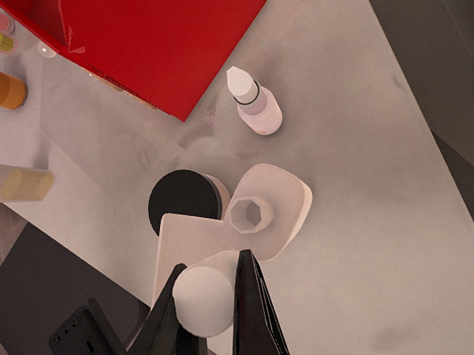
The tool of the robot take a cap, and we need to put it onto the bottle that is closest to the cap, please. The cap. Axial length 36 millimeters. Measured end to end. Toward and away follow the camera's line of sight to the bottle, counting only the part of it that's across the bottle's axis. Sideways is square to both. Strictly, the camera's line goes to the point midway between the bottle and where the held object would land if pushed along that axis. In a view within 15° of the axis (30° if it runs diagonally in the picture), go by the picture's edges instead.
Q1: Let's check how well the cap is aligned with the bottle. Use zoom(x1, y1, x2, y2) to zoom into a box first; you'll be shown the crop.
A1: zoom(130, 115, 370, 355)
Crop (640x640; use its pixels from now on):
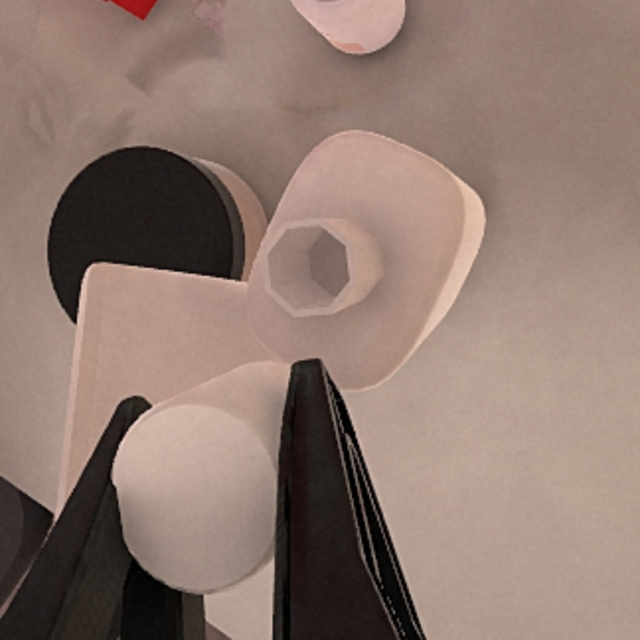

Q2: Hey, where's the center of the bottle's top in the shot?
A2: [307, 267]

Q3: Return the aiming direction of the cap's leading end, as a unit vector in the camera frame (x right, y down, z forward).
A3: [0.24, 0.13, 0.96]

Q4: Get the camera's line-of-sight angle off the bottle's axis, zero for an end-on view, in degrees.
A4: 16°

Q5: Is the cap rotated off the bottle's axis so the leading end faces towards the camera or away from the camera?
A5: Away

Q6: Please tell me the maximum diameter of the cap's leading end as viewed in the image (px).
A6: 155 px

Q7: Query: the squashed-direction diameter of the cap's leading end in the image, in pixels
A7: 141 px

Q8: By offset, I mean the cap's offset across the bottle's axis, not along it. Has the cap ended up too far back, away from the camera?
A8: Yes

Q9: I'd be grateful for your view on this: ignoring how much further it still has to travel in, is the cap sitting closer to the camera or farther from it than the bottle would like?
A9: farther

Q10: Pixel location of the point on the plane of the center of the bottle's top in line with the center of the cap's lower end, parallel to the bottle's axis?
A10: [299, 410]

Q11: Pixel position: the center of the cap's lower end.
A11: [267, 436]
